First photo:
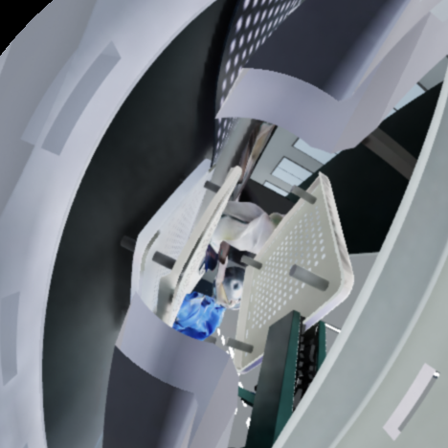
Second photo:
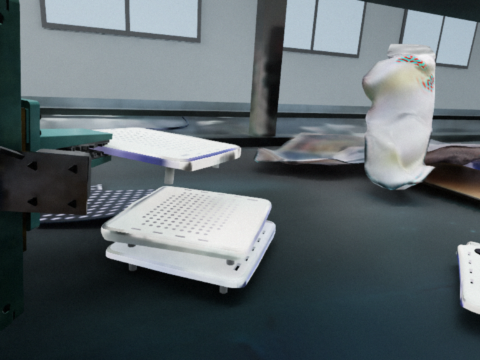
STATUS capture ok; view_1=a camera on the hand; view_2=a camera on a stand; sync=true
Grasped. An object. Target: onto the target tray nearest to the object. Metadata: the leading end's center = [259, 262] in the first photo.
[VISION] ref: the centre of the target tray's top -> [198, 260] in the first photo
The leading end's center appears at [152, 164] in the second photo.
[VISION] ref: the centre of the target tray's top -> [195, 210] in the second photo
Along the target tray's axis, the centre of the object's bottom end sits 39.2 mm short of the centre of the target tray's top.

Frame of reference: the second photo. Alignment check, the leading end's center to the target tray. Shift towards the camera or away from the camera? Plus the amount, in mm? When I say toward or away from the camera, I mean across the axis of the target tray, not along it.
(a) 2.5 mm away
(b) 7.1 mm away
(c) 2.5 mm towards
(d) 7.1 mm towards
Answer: d

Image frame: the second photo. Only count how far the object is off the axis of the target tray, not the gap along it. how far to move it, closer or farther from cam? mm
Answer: closer, 7.1 mm

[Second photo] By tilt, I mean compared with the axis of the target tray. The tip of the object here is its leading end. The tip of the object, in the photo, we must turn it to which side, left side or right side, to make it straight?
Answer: right

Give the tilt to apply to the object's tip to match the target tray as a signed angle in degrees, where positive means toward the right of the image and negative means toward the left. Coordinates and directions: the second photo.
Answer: +5°

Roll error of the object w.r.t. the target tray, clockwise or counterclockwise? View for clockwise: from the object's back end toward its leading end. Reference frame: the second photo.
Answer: clockwise

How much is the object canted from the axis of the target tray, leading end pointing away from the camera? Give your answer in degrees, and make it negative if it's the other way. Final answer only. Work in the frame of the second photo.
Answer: -2

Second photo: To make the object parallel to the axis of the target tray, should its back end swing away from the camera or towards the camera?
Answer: towards

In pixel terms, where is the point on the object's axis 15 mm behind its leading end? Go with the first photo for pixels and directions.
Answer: [278, 271]

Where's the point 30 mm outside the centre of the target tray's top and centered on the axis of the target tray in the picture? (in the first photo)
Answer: [232, 275]

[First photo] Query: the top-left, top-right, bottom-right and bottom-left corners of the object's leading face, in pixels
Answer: [295, 183], [296, 271], [224, 347], [241, 257]

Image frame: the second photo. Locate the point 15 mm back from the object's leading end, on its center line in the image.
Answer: [154, 147]

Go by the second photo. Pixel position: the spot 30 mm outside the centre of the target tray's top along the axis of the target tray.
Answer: [196, 178]

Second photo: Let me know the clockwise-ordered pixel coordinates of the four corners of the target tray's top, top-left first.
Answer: [93, 225], [161, 184], [273, 199], [248, 251]

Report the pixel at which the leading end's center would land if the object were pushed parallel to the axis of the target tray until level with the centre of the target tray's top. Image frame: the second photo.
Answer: [153, 208]

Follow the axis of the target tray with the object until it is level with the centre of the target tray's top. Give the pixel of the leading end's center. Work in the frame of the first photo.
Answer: [206, 237]
